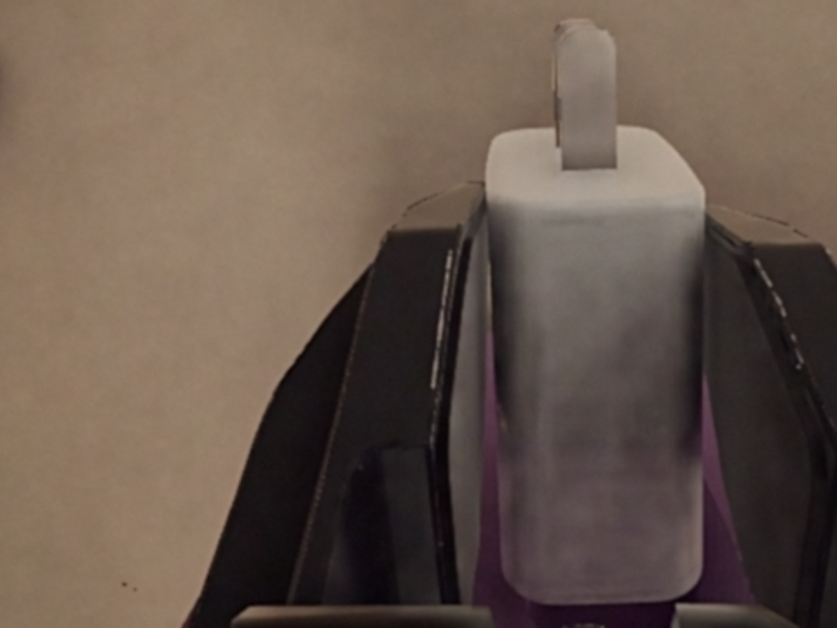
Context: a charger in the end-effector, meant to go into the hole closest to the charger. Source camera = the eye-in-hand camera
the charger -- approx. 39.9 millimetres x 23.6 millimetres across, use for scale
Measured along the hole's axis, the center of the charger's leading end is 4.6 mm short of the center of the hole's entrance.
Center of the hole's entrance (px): (625, 530)
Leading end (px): (590, 495)
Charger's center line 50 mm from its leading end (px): (582, 115)
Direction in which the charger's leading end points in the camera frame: [0.03, 0.98, 0.18]
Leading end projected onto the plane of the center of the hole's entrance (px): (590, 529)
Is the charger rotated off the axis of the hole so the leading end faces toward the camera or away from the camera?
Away
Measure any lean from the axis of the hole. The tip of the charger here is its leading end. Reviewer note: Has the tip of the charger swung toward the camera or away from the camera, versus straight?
The tip has swung 5° away from the camera.
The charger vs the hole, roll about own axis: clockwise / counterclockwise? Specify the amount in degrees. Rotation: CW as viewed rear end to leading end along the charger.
Counterclockwise, 1°
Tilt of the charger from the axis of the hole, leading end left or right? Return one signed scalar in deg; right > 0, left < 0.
+1
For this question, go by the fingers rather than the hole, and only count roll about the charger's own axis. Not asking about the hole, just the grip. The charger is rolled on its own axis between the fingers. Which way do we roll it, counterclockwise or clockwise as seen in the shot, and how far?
Clockwise, 2°
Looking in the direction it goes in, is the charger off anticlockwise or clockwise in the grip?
anticlockwise
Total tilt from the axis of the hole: 5°
